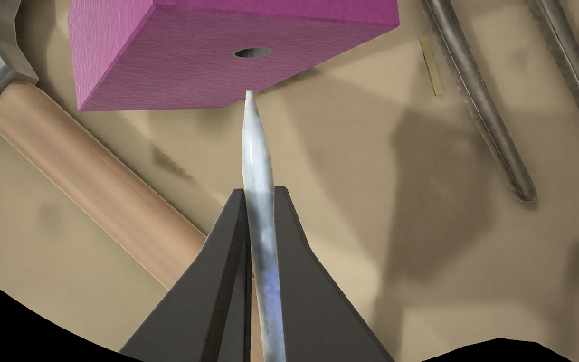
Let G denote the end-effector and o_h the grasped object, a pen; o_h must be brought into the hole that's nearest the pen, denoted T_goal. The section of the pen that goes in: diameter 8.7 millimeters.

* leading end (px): (249, 90)
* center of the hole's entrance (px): (252, 52)
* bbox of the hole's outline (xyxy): [235, 47, 269, 57]
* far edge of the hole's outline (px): (252, 57)
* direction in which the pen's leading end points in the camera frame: [-0.08, -0.96, -0.28]
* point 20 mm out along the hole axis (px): (260, 125)
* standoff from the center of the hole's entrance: 9.9 mm
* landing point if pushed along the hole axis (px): (245, 55)
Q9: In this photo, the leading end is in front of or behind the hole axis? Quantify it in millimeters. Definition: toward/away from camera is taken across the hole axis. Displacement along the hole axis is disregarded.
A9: behind, 2.0 mm
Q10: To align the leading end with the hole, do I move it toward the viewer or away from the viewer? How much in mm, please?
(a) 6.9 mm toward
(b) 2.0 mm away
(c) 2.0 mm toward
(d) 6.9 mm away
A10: c
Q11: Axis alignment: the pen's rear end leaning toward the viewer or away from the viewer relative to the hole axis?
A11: away
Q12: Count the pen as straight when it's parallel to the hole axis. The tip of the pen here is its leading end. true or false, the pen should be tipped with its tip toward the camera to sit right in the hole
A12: false
